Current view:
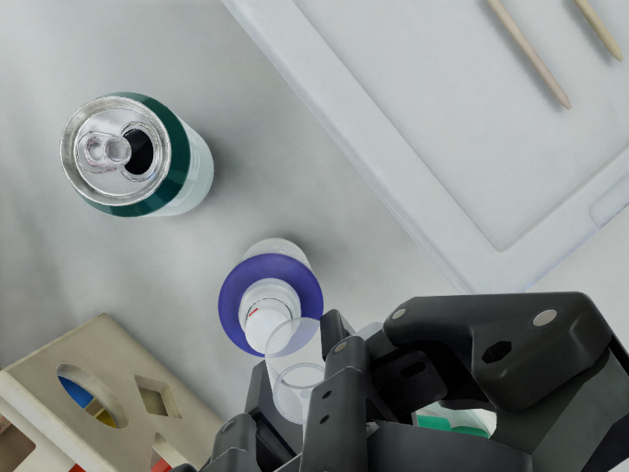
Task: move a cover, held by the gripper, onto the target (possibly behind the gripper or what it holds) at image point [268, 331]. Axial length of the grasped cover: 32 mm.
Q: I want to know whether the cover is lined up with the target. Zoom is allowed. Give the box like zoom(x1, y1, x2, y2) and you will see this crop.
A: zoom(200, 250, 400, 450)
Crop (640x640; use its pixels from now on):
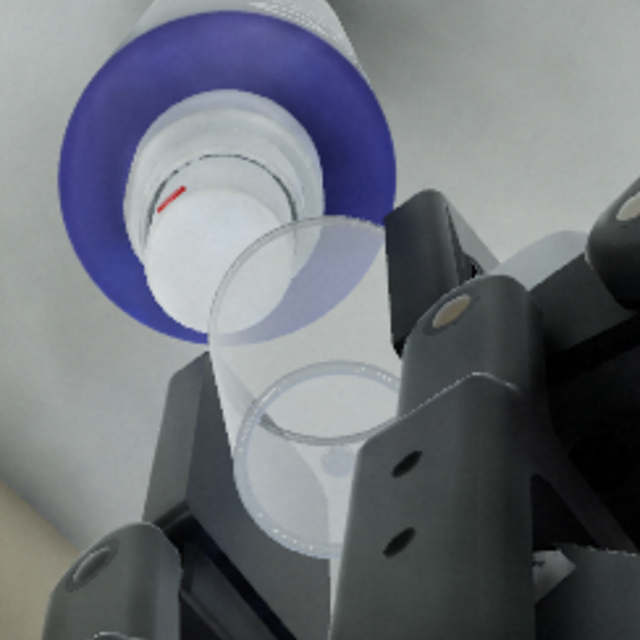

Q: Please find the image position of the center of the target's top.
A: (219, 261)

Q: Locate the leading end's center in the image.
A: (329, 330)

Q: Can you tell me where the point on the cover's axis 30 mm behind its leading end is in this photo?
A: (338, 455)

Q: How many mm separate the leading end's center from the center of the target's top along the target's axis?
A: Hard to tell when looking along the axis: about 0 to 22 mm. A look from the side would help.

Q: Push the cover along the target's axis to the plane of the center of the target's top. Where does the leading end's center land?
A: (323, 287)

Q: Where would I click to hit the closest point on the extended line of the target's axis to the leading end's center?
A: (213, 302)

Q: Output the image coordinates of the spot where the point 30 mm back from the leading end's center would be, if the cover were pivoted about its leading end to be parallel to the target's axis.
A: (340, 420)

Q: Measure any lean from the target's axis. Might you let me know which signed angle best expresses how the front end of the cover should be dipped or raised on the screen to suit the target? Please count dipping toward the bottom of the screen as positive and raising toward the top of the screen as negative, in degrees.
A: +6°

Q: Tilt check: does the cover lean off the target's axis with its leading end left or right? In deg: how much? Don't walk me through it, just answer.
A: 0 deg
